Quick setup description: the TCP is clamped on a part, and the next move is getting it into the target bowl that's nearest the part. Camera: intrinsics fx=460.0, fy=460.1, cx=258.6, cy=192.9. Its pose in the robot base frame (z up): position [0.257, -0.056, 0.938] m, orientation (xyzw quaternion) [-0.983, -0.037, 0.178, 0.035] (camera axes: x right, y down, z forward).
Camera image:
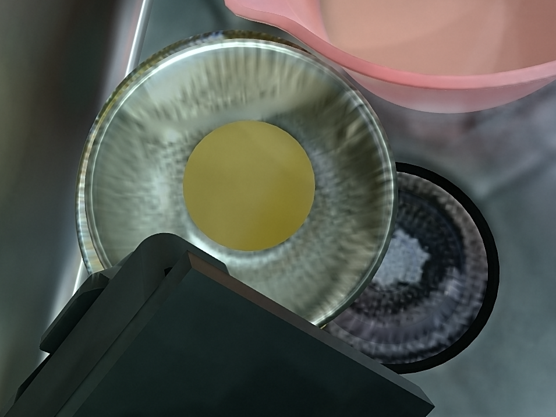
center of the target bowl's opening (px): (208, 193)
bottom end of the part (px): (243, 202)
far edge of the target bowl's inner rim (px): (82, 171)
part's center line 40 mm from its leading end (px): (242, 190)
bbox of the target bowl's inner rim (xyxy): [80, 37, 371, 358]
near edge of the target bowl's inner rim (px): (371, 221)
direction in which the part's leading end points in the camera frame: [-0.03, 0.14, 0.99]
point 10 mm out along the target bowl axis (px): (199, 191)
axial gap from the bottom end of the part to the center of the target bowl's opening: 12.6 mm
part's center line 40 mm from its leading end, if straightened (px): (204, 196)
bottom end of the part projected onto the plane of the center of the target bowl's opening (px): (253, 204)
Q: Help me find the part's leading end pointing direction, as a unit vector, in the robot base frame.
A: [-0.37, -0.09, -0.93]
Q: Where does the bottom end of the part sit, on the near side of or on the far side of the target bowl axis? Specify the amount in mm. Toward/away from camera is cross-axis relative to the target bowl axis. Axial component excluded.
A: near side, 25.2 mm
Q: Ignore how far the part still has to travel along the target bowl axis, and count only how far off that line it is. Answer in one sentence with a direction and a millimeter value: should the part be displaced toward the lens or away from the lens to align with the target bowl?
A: It should be displaced 25.2 mm away from the lens.
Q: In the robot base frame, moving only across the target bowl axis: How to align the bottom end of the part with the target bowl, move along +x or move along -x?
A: -x
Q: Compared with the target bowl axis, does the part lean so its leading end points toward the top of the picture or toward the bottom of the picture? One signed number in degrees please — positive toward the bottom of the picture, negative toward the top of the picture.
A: 7
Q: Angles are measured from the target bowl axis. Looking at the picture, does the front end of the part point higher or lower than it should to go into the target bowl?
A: lower
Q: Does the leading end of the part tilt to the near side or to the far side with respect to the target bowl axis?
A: far side
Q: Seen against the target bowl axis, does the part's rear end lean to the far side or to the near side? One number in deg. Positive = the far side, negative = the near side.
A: -21
